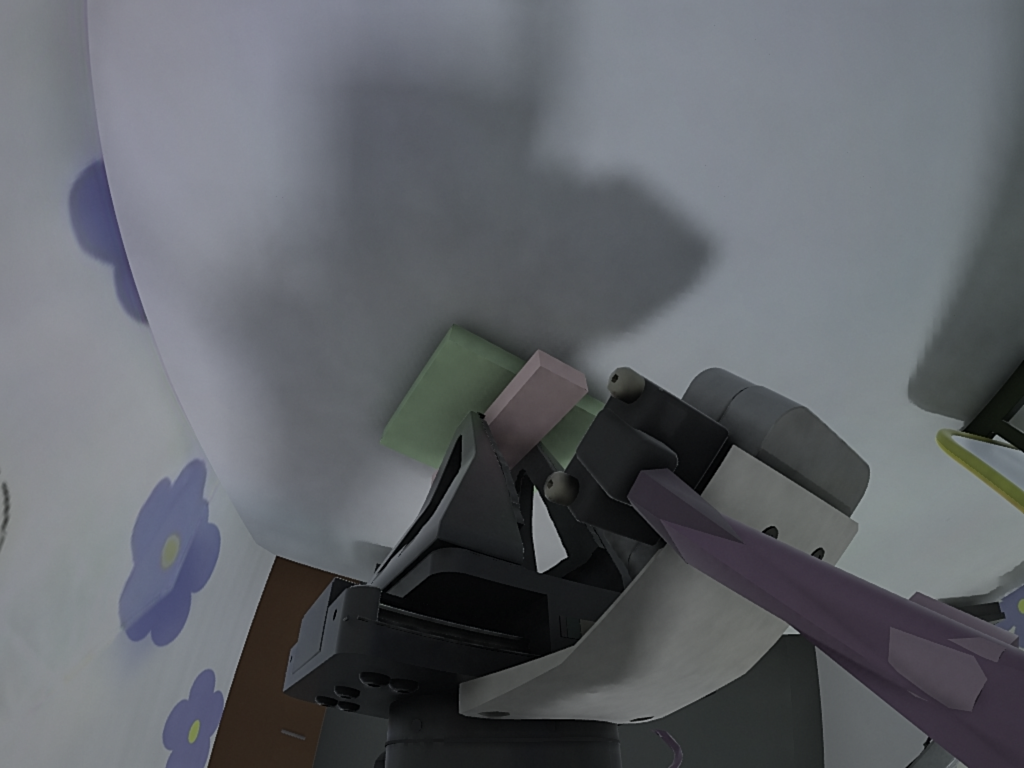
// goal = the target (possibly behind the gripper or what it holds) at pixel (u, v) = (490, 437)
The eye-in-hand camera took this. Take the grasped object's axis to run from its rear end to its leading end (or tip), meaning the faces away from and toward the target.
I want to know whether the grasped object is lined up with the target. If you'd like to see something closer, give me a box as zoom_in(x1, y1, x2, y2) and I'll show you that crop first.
zoom_in(210, 180, 770, 740)
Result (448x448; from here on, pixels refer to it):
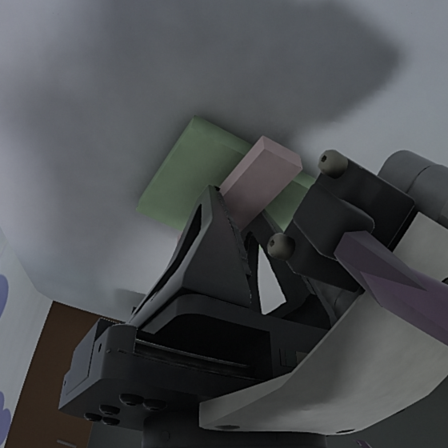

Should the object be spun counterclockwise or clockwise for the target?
Counterclockwise

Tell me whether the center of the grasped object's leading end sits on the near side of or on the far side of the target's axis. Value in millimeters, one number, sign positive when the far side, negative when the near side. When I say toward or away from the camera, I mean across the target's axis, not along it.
-18.0

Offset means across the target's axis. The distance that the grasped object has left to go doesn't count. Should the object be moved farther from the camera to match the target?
Yes

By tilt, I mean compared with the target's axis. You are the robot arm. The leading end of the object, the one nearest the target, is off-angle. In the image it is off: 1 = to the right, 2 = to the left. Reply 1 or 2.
2

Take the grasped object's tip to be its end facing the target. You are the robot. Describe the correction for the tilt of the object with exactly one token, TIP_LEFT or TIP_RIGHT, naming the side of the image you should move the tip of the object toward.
TIP_RIGHT

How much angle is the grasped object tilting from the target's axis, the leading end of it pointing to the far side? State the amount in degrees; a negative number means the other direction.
7.1

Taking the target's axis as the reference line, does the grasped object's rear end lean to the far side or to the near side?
Near side
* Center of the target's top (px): x=224, y=206
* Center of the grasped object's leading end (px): x=232, y=200
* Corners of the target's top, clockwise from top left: x=190, y=126, x=329, y=199, x=247, y=259, x=134, y=210
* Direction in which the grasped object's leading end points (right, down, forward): [-0.03, -0.64, 0.77]
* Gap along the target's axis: 9.5 mm
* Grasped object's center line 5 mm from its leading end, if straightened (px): x=231, y=208
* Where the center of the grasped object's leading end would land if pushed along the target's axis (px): x=235, y=185
